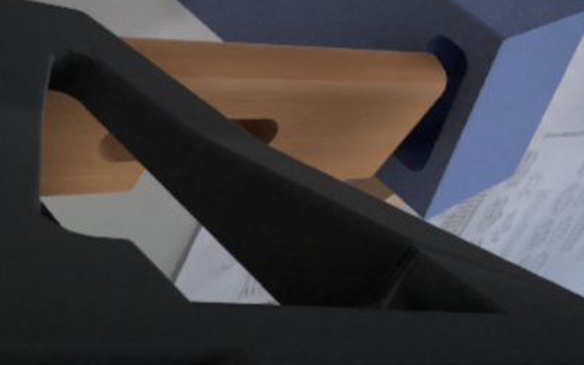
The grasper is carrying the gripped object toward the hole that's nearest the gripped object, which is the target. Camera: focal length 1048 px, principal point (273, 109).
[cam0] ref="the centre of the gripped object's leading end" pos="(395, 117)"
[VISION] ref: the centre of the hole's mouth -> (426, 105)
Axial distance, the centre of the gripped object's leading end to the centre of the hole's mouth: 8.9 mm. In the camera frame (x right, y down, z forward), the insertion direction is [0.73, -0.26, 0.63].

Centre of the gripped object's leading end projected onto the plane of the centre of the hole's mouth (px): (427, 104)

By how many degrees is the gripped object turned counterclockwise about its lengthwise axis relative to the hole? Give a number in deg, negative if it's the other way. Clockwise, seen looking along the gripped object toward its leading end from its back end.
-11

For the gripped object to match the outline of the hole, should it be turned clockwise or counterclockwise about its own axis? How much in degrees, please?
Counterclockwise, 11°

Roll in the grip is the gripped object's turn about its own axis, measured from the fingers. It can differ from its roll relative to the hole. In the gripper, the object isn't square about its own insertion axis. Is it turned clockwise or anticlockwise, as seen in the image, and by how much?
clockwise, 8°

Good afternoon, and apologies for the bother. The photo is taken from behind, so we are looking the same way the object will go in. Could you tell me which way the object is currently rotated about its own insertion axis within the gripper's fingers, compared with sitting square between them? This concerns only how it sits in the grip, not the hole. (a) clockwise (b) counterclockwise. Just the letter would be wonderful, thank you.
a

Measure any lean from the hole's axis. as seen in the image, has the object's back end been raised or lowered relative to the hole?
it's been raised.
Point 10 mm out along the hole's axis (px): (390, 120)
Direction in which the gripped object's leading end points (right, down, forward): [0.76, 0.00, 0.65]
